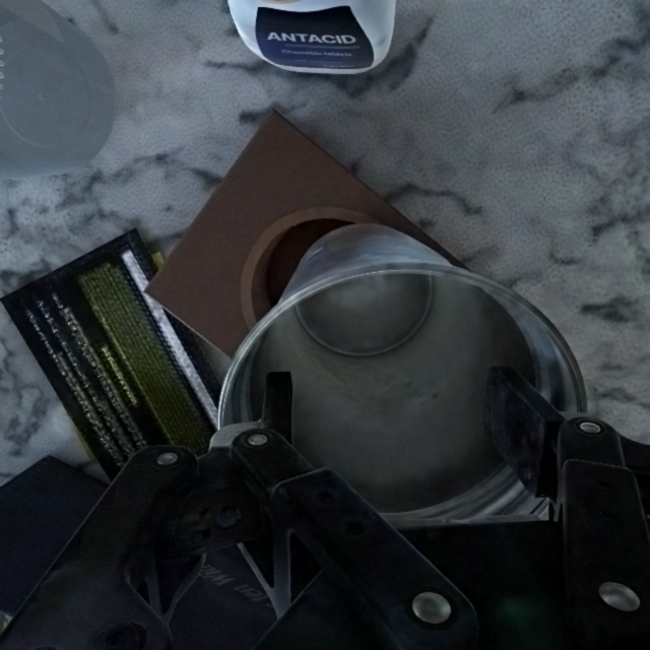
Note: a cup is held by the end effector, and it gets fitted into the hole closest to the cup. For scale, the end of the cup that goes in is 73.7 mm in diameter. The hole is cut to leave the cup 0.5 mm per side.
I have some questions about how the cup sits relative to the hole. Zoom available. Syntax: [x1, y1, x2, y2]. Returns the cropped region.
[190, 140, 570, 520]
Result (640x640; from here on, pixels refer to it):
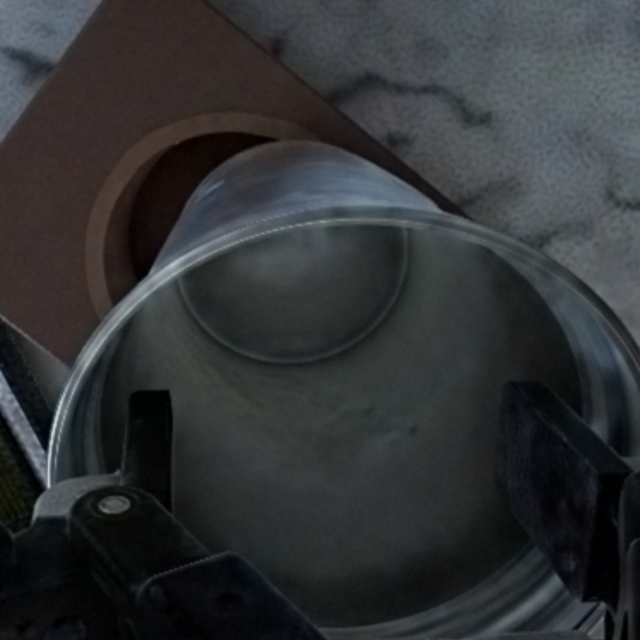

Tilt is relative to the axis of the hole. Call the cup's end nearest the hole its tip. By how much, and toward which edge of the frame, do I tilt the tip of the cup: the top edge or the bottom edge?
9° toward the bottom edge

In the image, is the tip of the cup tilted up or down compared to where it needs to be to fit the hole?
up

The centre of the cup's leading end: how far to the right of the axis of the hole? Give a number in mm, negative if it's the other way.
+17.6

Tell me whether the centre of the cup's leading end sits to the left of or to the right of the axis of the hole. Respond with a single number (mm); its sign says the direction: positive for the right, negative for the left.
+17.6

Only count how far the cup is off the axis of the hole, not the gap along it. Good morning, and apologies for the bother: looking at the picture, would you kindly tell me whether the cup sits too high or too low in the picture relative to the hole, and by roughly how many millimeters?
Too high, by 4.4 mm

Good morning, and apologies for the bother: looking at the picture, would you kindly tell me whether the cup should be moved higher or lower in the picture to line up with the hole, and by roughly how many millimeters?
Lower, by 4.4 mm

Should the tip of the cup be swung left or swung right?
It should be swung right.
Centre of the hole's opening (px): (231, 262)
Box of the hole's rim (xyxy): [103, 131, 362, 387]
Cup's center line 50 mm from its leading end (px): (311, 324)
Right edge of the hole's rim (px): (363, 264)
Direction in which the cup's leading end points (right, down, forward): [-0.02, -0.39, 0.92]

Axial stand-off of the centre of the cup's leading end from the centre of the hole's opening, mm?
Hard to tell when looking along the axis: roughly 0 to 15 mm. A look from the side would settle it.
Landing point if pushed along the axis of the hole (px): (293, 248)
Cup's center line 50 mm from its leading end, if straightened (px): (289, 290)
